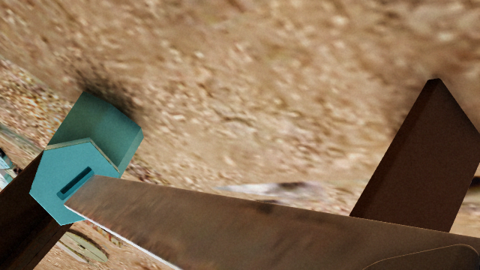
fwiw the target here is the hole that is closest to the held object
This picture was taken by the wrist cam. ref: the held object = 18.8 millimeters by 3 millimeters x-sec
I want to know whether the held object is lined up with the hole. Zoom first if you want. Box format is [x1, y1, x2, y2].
[20, 130, 140, 250]
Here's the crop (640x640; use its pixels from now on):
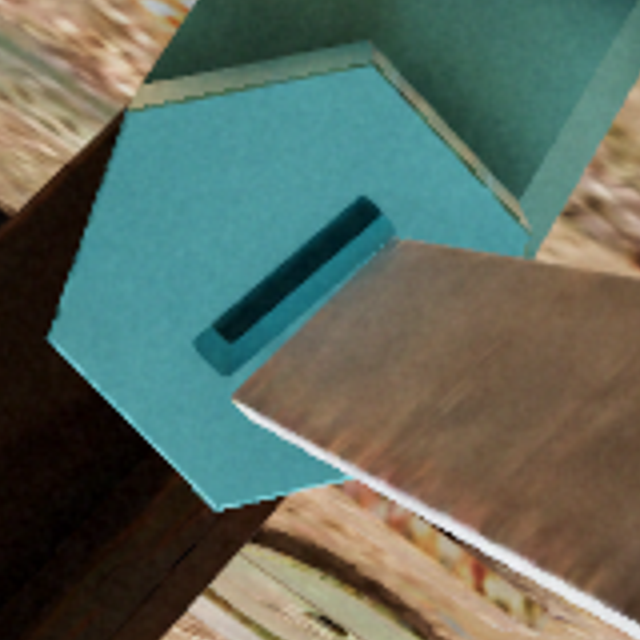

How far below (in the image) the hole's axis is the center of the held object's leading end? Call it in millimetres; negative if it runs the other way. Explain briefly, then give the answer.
Leading end at [324, 327], hole at [294, 286]
Gap along the axis ≈ 28.4 mm
Pushed straight in, it lands at [323, 271]
Its miss has a component of 14.3 px up in the image
Scale that way ≈ 10.72 px/mm
Offset = 14.3 / 10.72 = 1.3 mm
=> -1.3

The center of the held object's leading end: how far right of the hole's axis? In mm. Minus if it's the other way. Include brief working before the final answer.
Leading end at [324, 327], hole at [294, 286]
Gap along the axis ≈ 28.4 mm
Pushed straight in, it lands at [323, 271]
Its miss has a component of 28.6 px right
Scale that way ≈ 11.28 px/mm
Offset = 28.6 / 11.28 = 2.5 mm
=> 2.5

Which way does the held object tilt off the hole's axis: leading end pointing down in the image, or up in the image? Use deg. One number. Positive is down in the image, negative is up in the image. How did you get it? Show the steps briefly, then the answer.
Leading end at [324, 327]
50 mm back along its center line: [451, 370]
If it were straight, that would be at [328, 462]
The difference has a component of 81.3 px up in the image
At about 14.5 px/mm, that's 81.3 / 14.5 = 5.6 mm
Its back end leans asin(5.6 / 50) = 6° that way, so its leading end points down in the image
=> 6

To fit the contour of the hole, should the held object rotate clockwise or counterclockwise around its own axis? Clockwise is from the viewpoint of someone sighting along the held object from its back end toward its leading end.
Clockwise

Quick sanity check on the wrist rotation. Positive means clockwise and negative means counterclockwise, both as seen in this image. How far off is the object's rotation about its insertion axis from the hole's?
-2°

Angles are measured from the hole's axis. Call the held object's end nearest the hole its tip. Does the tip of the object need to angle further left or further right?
Further right

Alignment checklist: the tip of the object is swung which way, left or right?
left

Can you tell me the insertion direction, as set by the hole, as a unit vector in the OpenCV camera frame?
[-0.27, -0.09, 0.96]

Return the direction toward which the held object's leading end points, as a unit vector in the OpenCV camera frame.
[-0.43, 0.03, 0.90]

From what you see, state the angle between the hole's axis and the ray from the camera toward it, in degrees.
10 deg

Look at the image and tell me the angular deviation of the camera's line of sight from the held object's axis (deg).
10 deg
